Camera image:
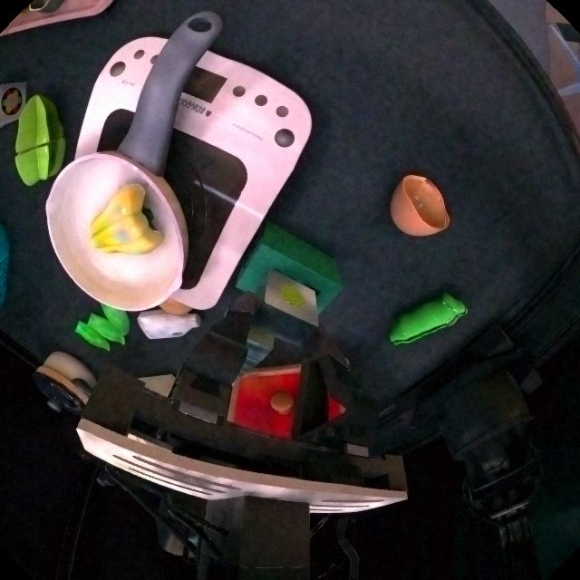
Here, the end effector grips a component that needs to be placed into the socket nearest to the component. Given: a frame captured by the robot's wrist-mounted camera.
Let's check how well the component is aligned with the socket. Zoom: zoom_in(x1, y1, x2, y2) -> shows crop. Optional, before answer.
zoom_in(220, 230, 360, 370)
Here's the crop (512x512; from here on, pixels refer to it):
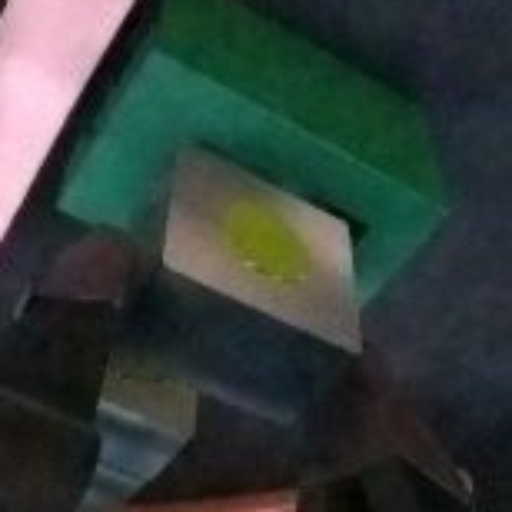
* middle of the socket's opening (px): (257, 223)
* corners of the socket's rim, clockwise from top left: (202, 136), (371, 226), (306, 301), (143, 221)
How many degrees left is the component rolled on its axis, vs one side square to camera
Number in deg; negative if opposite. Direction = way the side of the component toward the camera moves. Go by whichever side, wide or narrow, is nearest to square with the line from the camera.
-29
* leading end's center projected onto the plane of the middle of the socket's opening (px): (238, 212)
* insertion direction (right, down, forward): [0.01, -0.59, 0.81]
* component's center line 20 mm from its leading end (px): (234, 287)
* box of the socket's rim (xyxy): [143, 136, 371, 301]
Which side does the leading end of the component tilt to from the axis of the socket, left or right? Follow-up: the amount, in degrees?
0°
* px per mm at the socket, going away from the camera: 4.0
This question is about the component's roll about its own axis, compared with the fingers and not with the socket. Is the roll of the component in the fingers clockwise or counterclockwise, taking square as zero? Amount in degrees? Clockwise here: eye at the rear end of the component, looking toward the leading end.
counterclockwise, 2°
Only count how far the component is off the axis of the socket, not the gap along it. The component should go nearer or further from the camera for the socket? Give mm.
Further, 2.6 mm.
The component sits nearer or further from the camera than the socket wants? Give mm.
Nearer, 2.6 mm.
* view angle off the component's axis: 36°
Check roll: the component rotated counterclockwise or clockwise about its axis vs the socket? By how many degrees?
counterclockwise, 1°
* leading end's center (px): (237, 220)
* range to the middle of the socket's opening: 19.5 cm
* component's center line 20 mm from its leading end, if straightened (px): (234, 287)
